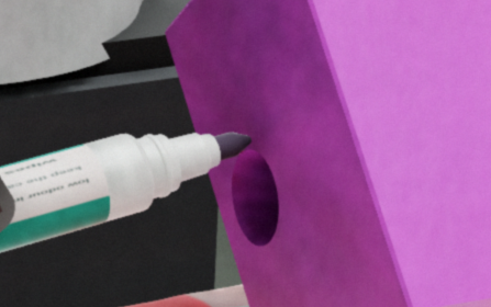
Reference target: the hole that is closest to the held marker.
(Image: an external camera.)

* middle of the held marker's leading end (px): [250, 139]
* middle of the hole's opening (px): [254, 198]
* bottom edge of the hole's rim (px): [261, 246]
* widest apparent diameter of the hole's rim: 97 px
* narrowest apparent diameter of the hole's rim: 45 px
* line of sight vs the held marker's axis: 66°
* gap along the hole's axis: 1.5 mm
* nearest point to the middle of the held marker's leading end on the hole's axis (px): [248, 198]
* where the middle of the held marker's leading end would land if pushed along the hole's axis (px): [256, 138]
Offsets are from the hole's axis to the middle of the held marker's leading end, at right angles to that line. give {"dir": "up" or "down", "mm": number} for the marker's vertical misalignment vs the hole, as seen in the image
{"dir": "up", "mm": 12.2}
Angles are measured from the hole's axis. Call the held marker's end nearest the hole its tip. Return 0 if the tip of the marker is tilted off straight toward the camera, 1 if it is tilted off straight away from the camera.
0
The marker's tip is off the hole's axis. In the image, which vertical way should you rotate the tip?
Down
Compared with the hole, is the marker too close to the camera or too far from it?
Too close
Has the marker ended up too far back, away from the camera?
No
